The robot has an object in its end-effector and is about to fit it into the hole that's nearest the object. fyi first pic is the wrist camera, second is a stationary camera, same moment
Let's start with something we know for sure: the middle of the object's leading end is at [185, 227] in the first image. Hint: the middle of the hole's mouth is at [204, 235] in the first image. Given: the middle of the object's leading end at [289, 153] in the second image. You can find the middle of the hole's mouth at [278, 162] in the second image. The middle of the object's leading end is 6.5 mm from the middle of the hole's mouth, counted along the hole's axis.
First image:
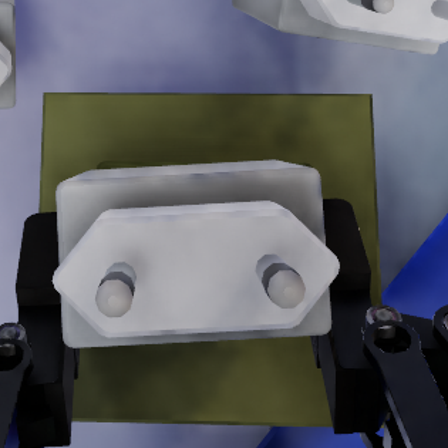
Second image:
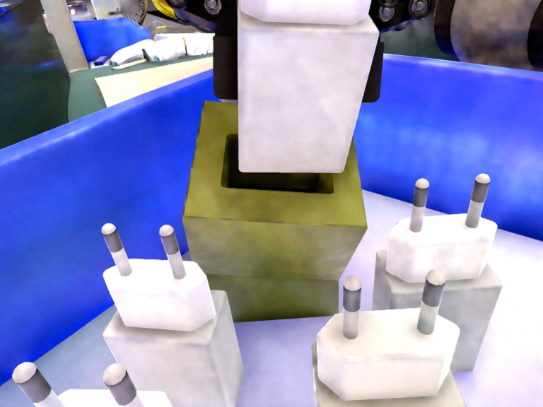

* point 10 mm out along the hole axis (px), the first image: [205, 231]
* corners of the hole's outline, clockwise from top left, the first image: [96, 161], [314, 162], [318, 313], [92, 309]
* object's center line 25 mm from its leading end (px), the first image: [188, 240]
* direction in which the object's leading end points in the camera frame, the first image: [0.03, 0.13, 0.99]
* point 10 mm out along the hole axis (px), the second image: [280, 144]
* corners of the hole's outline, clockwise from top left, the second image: [226, 133], [329, 140], [334, 194], [220, 187]
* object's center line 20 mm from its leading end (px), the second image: [294, 105]
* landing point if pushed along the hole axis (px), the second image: [287, 164]
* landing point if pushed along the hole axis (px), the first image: [186, 230]
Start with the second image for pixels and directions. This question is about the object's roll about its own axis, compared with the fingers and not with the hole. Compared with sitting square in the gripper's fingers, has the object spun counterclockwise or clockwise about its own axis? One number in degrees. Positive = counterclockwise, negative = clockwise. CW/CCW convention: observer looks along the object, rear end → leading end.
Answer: 0
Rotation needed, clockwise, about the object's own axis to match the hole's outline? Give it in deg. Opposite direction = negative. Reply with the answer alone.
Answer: 4
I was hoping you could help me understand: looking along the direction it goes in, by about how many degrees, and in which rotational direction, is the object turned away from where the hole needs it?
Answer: 4° counterclockwise
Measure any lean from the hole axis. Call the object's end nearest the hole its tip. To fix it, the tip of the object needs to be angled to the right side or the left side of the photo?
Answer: It needs to be angled to the left side.
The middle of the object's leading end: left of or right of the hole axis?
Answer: right
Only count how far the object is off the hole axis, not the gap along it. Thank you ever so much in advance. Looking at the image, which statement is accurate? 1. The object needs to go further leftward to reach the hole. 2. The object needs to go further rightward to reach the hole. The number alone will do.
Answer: 1
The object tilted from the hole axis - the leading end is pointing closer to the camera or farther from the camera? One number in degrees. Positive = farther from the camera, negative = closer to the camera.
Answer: -8
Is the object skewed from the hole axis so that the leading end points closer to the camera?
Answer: yes
